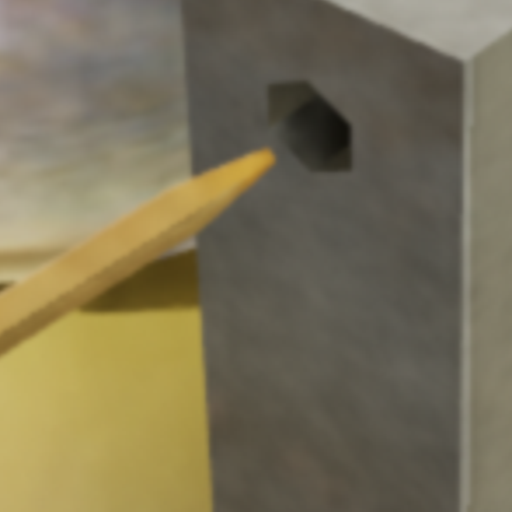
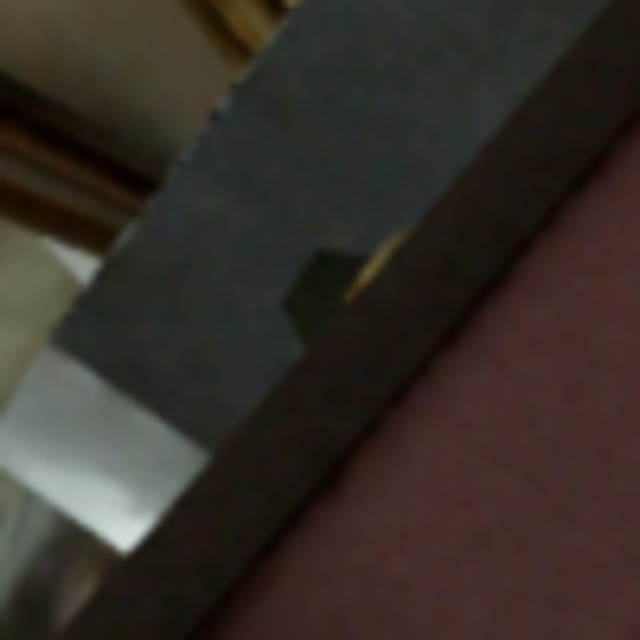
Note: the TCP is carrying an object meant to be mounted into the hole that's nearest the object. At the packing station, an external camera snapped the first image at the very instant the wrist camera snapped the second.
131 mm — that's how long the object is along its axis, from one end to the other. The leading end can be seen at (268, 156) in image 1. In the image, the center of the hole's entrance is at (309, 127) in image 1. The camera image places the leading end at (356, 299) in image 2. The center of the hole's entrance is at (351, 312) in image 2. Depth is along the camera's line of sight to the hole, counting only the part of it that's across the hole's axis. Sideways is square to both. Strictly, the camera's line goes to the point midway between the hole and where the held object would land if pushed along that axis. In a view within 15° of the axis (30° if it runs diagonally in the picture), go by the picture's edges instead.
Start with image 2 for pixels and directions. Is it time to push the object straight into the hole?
Not yet. Tilt the object's rear end 3° to the left, pivoting on its leading end. Then push it straight in.
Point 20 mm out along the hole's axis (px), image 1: (135, 247)
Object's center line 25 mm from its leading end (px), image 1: (30, 305)
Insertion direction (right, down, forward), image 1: [0.78, -0.45, 0.43]
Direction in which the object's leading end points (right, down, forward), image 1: [0.82, -0.44, 0.38]
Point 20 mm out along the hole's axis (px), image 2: (417, 253)
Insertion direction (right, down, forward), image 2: [-0.29, 0.27, 0.92]
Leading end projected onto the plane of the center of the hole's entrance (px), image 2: (340, 314)
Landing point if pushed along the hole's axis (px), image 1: (314, 124)
